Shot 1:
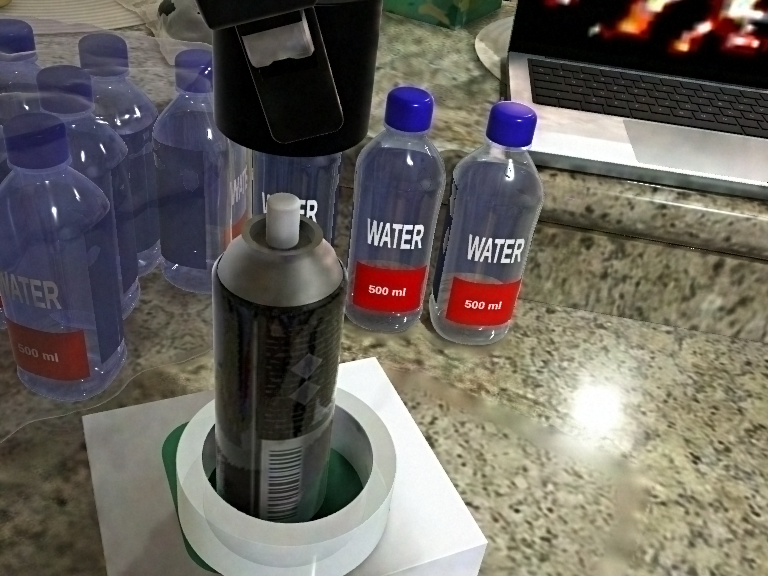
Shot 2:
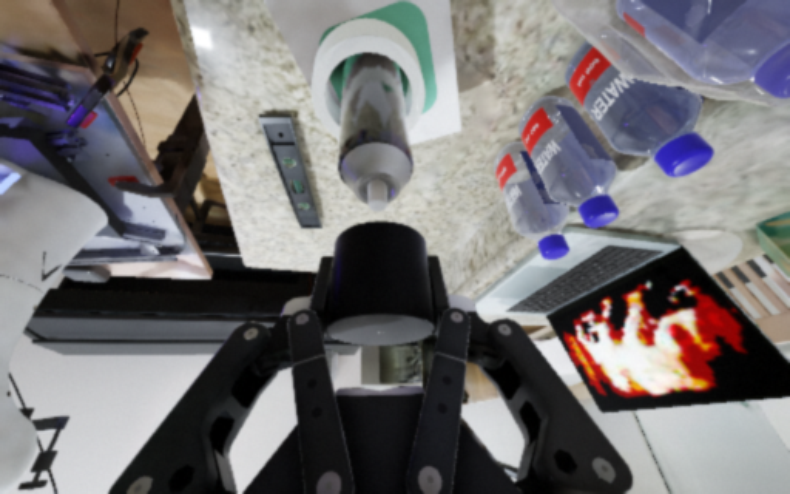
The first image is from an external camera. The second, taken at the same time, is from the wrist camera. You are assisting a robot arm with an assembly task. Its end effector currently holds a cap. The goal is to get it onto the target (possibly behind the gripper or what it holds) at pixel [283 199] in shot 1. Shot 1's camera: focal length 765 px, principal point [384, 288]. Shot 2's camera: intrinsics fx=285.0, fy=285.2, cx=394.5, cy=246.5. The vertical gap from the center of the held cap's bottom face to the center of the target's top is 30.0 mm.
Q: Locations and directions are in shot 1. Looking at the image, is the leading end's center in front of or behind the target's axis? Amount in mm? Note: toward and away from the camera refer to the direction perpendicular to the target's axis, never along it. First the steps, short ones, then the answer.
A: Shot 1: leading end at [292, 120], target at [283, 199]
Shot 2: leading end at [380, 248], target at [377, 206]
Let g be the gap along the axis, d the offset away from shot 1's camera, and s the offset to the right in shot 1
s ≈ 1.7 mm
In shot 1 it looks 26.5 mm out along the axis: 0.87 g + 0.5 d = 26.5
In shot 2 it looks 0.7 mm across the axis (right is positive): 1.0 d - 0.04 s = 0.7
Solving: g = 30.0 mm, d = 0.8 mm
Answer: 0.8 mm behind
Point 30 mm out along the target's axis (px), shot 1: [287, 120]
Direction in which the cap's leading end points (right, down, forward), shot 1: [-0.12, 0.78, 0.61]
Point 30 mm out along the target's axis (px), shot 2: [379, 247]
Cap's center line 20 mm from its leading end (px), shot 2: [381, 280]
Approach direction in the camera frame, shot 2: [-0.06, -0.84, 0.54]
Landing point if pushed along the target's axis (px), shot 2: [379, 208]
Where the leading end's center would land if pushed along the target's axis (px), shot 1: [288, 198]
